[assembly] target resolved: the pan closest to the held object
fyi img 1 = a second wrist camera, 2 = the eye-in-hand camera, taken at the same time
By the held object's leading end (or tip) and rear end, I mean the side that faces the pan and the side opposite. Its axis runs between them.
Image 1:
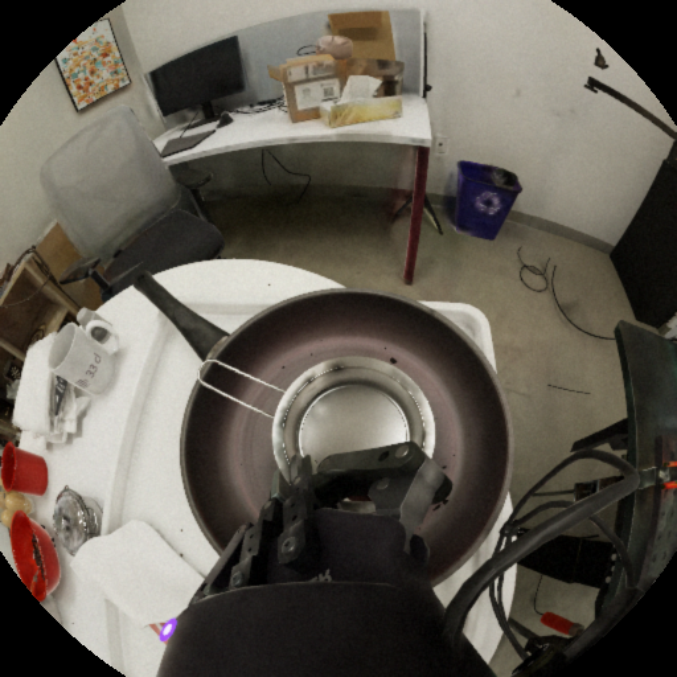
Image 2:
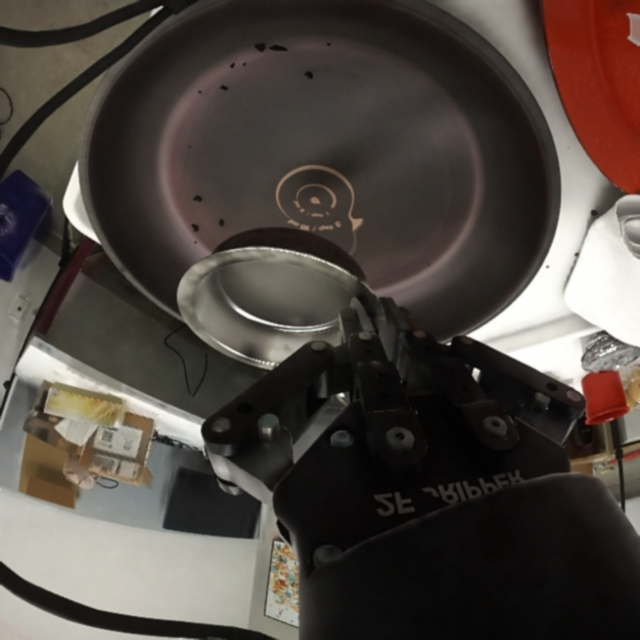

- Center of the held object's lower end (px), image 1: (353, 437)
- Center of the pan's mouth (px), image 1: (339, 435)
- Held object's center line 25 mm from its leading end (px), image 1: (353, 432)
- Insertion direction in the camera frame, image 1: [0.09, 0.50, 0.86]
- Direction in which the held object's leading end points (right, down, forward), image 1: [0.06, 0.46, 0.89]
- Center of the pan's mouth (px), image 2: (304, 256)
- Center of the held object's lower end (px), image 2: (286, 286)
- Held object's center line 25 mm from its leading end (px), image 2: (278, 326)
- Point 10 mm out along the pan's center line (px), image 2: (302, 268)
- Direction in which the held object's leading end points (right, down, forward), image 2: [0.10, -0.82, 0.57]
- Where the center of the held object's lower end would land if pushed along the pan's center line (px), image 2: (296, 239)
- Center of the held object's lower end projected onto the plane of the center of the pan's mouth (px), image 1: (355, 444)
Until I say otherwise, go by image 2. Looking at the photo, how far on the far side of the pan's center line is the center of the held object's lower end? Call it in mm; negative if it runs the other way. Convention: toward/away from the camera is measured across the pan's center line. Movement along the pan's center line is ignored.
-14
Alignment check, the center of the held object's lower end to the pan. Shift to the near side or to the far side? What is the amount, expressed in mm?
Far side, 14 mm
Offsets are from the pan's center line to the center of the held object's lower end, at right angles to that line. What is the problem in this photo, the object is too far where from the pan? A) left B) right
A
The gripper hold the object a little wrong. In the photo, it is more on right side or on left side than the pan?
Left side
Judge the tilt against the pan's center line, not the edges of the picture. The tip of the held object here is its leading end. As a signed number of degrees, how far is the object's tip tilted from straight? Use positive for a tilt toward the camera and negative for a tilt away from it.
-3.1°
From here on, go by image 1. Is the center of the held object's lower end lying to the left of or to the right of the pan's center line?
Right
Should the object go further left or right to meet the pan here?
left
